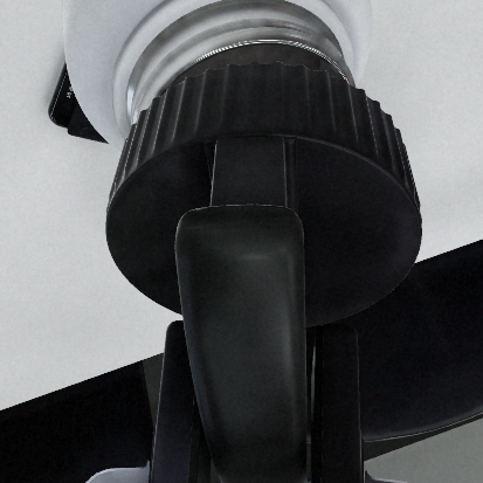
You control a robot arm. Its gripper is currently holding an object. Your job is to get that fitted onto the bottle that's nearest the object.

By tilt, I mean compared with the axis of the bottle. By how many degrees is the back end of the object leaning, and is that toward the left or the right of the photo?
14°, toward the left.
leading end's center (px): (261, 178)
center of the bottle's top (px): (249, 136)
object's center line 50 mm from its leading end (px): (258, 365)
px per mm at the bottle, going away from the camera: 2.8
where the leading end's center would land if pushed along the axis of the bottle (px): (247, 136)
